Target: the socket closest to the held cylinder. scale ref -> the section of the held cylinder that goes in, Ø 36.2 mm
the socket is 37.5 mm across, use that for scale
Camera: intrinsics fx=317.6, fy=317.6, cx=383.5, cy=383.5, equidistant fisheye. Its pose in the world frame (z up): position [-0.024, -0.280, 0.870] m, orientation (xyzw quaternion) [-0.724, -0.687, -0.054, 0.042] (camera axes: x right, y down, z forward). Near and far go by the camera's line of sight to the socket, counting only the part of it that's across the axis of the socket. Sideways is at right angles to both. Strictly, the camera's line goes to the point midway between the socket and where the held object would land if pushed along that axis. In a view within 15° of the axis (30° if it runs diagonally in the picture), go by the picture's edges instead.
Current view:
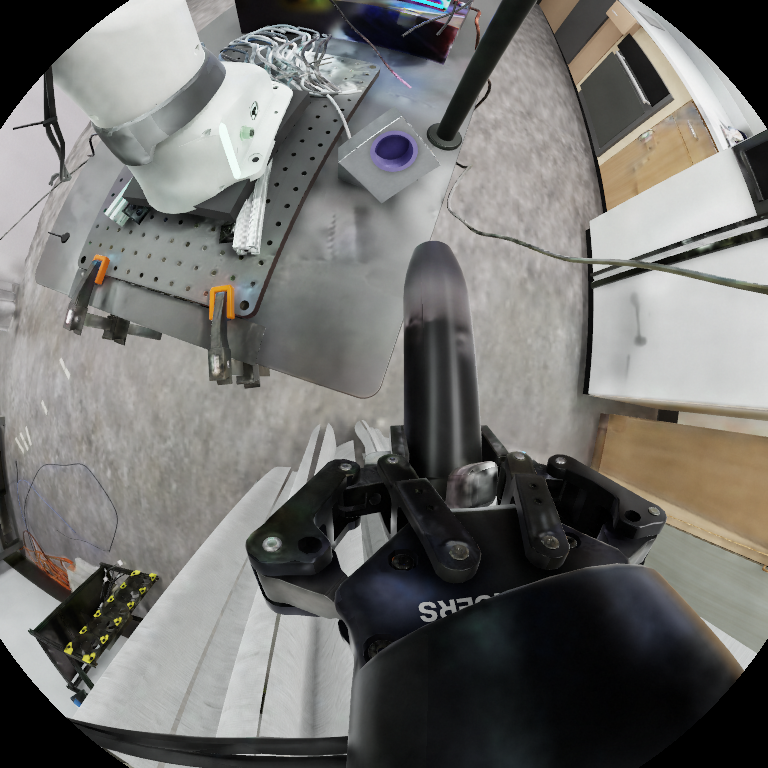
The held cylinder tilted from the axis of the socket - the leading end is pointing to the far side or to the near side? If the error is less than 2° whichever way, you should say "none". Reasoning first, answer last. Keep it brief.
Leading end at (432, 251)
50 mm back along its center line: (437, 318)
If it were straight, that would be at (450, 309)
The difference has a component of 7.1 px to the far side
At about 1.1 px/mm, that's 7.1 / 1.1 = 6.5 mm
Its rear end leans asin(6.5 / 50) = 7° that way, so its leading end points to the near side
Answer: Near side
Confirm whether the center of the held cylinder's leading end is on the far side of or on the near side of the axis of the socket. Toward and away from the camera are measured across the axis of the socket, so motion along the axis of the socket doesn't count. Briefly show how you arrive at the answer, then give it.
Leading end at (432, 251), socket at (394, 151)
Gap along the axis ≈ 152.5 mm
Pushed straight in, it lands at (398, 161)
Its miss has a component of 11.2 px to the far side
Scale that way ≈ 0.88 px/mm
Offset = 11.2 / 0.88 = 12.7 mm
Answer: Far side
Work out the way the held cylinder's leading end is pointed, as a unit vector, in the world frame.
[-0.95, 0.11, -0.30]
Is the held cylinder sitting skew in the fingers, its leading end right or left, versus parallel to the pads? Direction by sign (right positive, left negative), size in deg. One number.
0
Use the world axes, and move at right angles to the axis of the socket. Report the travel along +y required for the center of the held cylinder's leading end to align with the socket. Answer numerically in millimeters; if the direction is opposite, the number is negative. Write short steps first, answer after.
Move right ≈ 0.2 mm, along [-0.21, 0.90, 0.39]
Move to the far side ≈ -12.7 mm, along [0.43, 0.44, -0.79]
y: 0.2 × 0.9 + -12.7 × 0.44 = -5.4 mm
Answer: -5.4
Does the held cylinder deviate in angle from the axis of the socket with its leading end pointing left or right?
Right
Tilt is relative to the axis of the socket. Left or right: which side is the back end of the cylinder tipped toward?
Left
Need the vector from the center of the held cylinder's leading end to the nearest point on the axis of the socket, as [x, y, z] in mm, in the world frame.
[-5.5, -5.5, 10.1]
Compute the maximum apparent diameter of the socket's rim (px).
38 px
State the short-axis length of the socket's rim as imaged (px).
33 px
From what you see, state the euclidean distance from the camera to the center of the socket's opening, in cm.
33.6 cm
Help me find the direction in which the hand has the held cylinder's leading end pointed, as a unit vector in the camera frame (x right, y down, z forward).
[0.02, -0.96, 0.29]
